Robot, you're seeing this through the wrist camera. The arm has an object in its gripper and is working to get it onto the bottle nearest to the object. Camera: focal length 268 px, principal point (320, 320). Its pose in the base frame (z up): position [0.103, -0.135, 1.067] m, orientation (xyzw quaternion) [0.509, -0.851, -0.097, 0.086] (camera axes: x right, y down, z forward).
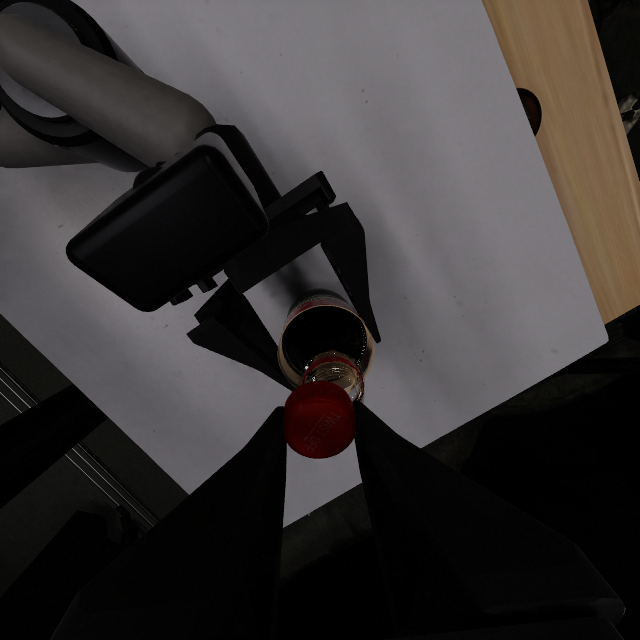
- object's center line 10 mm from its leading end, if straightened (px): (319, 425)

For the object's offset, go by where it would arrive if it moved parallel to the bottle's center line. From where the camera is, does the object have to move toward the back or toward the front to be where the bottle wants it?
front

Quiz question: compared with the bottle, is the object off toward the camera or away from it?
Away from it

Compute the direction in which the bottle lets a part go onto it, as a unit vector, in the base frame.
[0.00, 0.00, -1.00]
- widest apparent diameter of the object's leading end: 69 px
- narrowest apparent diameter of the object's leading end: 59 px
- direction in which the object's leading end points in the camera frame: [-0.06, -0.29, 0.96]
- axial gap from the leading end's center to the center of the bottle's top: 1.2 mm
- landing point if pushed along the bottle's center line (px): (318, 409)

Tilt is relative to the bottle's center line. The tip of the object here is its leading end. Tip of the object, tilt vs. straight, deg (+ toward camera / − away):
2°

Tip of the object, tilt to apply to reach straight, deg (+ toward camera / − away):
-2°
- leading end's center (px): (318, 410)
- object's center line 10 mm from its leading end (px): (320, 426)

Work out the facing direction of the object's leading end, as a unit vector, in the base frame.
[0.04, -0.01, -1.00]
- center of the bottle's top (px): (335, 402)

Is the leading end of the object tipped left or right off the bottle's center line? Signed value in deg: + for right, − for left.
0

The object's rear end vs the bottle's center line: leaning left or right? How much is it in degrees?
0 degrees

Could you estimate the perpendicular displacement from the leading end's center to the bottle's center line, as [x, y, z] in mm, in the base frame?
[-0.7, -7.9, 0.0]
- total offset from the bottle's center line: 7.9 mm
